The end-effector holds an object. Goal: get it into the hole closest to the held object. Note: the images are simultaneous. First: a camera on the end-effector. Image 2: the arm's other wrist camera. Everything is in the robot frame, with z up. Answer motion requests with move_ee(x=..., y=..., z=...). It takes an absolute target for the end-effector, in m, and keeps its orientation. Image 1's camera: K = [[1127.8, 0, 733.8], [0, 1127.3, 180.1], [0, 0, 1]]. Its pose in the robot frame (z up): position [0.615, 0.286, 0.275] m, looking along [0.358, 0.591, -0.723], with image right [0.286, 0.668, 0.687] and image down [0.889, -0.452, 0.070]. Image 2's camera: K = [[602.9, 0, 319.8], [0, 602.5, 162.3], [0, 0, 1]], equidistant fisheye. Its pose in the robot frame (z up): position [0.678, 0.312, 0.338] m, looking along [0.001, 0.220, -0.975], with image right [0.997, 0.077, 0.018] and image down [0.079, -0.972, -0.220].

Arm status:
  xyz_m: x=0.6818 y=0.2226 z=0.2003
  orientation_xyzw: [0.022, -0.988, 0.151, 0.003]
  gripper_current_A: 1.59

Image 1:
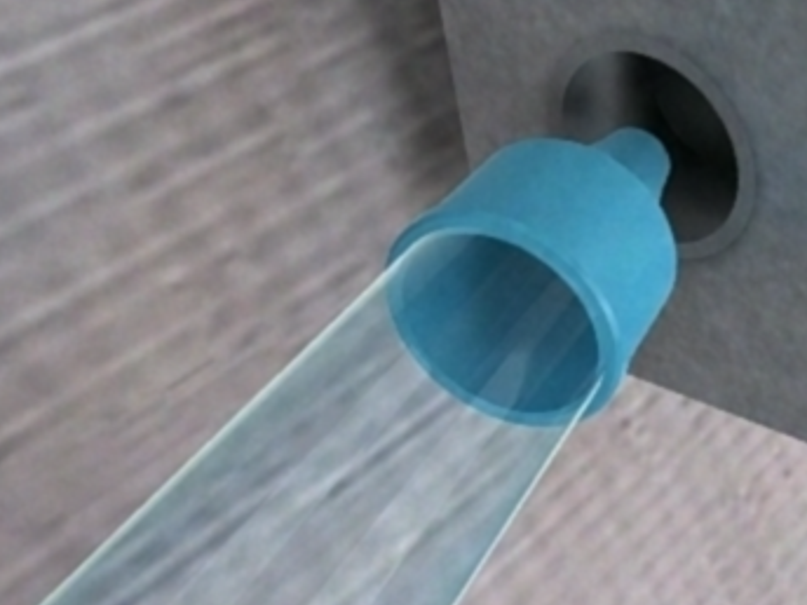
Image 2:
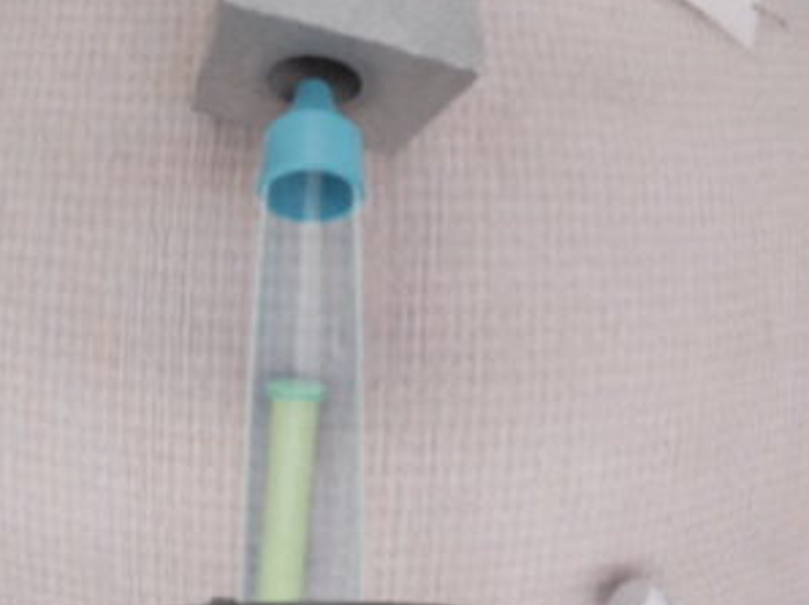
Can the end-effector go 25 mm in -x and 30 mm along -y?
move_ee(x=0.6568, y=0.1926, z=0.2003)
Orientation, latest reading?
[0.022, -0.988, 0.151, 0.003]
